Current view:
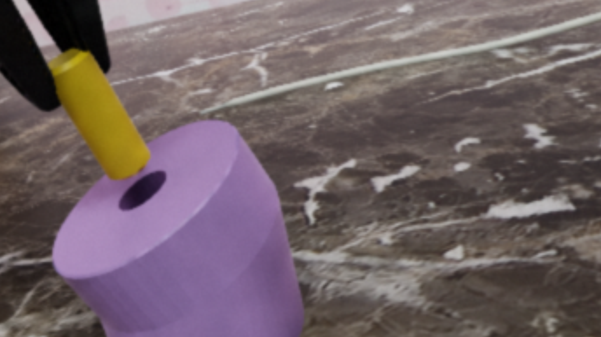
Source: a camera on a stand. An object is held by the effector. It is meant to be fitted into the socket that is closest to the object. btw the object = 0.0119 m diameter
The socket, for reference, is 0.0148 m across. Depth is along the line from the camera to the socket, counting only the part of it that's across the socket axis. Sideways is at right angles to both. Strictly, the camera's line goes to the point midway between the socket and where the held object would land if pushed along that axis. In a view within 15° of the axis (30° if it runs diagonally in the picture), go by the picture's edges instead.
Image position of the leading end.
[131, 167]
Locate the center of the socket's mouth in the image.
[142, 190]
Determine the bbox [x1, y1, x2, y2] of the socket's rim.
[118, 170, 166, 210]
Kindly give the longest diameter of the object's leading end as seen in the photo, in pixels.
48 px
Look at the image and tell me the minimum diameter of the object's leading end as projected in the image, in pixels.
20 px
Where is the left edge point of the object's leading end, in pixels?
[110, 181]
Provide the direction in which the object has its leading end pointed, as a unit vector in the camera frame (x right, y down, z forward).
[0.42, 0.80, 0.42]
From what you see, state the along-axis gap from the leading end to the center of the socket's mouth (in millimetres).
8.2 mm
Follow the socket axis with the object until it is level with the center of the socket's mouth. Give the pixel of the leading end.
[150, 191]
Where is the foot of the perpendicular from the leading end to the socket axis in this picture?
[123, 166]
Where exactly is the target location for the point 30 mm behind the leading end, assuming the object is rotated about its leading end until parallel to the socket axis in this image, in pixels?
[55, 71]
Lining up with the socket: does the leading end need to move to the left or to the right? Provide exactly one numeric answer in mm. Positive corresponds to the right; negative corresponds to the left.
-1.2
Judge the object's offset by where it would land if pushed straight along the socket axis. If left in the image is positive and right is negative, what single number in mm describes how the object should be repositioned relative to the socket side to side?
+1.2 mm
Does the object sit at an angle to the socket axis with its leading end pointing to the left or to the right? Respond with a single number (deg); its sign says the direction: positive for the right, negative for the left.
-6
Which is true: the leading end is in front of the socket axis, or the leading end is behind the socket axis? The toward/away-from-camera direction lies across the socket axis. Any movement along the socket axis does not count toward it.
in front
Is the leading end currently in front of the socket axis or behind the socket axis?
in front
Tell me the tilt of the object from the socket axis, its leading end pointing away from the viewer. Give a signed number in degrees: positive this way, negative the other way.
5
